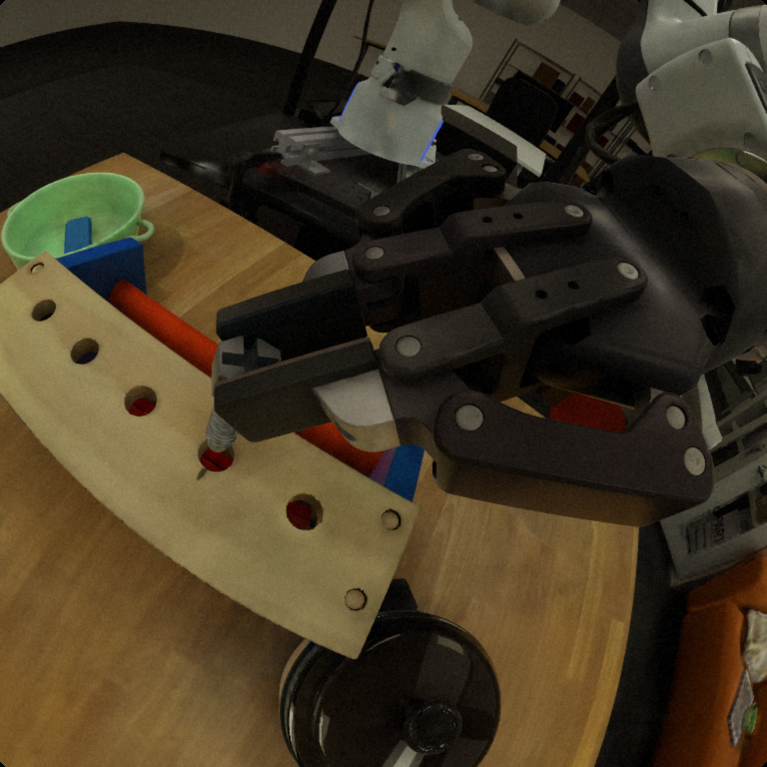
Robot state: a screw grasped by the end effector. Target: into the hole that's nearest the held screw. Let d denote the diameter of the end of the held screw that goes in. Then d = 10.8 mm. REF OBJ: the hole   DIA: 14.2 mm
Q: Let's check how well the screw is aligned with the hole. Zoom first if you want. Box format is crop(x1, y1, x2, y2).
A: crop(160, 400, 260, 500)
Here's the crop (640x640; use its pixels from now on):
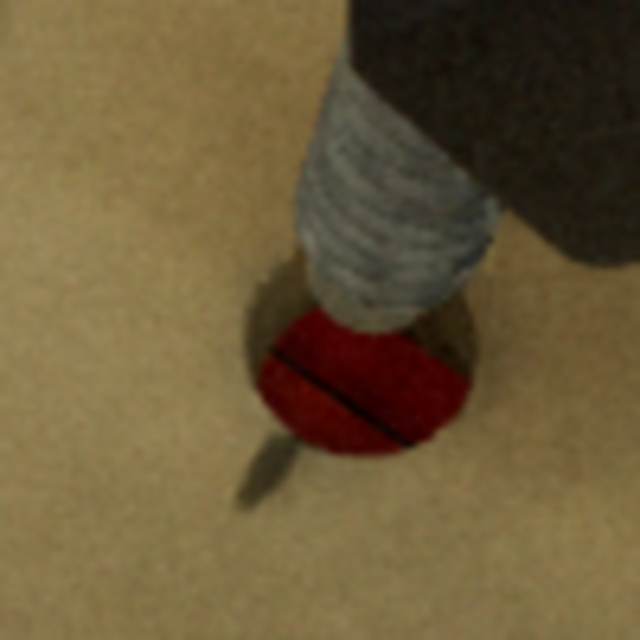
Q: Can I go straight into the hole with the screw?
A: Not yet. Swing the screw's back end 9.6 degrees to the left, pivoting on its lower end. Then push it straight in.
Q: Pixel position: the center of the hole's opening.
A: [362, 343]
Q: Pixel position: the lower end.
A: [368, 278]
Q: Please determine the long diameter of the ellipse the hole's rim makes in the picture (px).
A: 233 px
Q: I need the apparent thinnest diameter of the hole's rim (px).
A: 220 px
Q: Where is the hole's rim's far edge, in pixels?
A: [359, 234]
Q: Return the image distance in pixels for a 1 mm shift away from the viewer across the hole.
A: 15.4
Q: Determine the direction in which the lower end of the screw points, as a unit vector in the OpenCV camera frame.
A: [-0.52, 0.53, 0.67]
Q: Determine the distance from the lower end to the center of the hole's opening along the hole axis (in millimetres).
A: 10 mm
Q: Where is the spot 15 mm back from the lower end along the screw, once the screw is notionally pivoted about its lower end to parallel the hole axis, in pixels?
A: [366, 161]
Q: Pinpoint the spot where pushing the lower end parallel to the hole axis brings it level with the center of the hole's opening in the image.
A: [369, 345]
